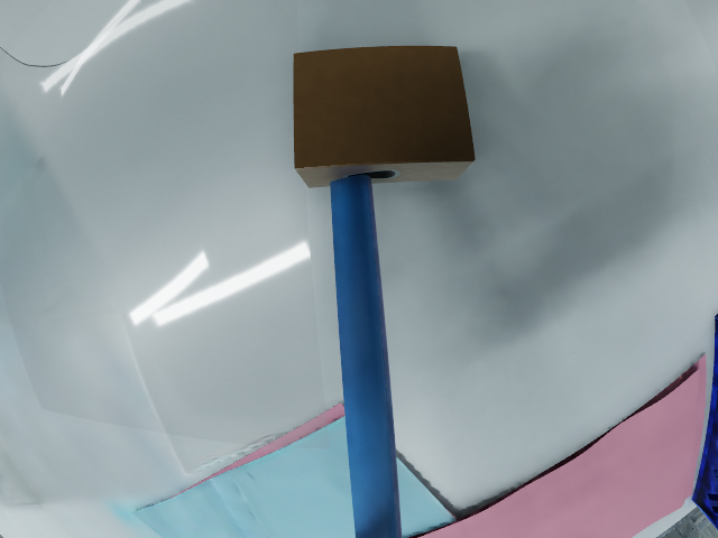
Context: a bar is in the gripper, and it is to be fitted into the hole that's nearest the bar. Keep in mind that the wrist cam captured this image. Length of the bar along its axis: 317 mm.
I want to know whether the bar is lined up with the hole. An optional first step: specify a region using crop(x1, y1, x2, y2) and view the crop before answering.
crop(270, 130, 440, 300)
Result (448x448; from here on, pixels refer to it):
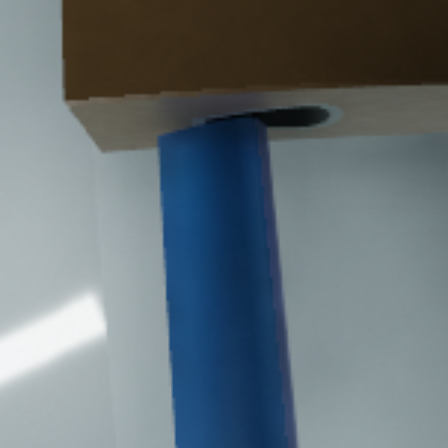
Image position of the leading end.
[213, 136]
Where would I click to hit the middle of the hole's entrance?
[267, 119]
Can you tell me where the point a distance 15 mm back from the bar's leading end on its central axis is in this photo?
[222, 249]
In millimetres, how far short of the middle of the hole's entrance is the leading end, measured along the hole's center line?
1.9 mm
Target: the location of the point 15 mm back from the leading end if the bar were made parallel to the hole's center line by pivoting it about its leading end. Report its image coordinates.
[220, 258]
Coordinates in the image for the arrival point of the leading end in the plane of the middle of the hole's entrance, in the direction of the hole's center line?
[212, 120]
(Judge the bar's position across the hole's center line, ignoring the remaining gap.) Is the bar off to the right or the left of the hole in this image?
The left
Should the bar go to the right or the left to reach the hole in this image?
The right
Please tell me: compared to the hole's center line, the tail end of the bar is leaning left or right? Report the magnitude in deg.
1° right
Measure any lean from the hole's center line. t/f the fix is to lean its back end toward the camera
false
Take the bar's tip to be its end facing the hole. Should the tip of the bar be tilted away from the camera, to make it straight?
No
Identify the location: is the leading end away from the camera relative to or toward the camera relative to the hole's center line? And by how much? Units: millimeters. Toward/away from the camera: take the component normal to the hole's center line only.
1.0 mm toward
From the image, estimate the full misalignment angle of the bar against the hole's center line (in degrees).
15
